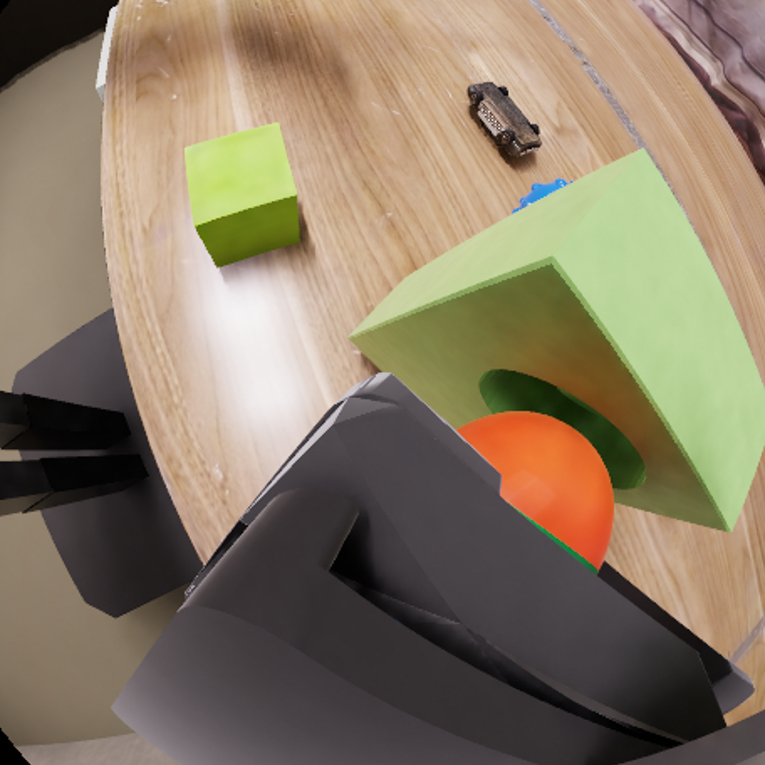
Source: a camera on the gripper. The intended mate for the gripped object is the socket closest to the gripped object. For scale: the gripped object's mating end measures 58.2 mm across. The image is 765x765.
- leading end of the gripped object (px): x=570, y=432
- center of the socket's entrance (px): x=558, y=435
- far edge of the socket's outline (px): x=544, y=458
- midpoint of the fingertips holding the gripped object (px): x=499, y=496
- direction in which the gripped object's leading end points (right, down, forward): [0.61, -0.74, 0.27]
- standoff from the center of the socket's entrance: 1 mm
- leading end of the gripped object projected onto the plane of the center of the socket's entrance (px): x=572, y=429
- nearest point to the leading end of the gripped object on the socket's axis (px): x=556, y=437
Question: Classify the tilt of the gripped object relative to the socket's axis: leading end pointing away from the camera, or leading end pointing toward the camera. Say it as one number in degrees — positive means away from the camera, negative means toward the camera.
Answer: -4
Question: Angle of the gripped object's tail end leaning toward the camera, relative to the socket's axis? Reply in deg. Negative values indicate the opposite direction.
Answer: -4
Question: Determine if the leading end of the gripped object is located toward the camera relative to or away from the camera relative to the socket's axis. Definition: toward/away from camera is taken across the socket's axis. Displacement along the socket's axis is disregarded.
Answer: toward
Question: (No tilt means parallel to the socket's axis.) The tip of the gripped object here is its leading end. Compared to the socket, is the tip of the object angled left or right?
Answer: Right.
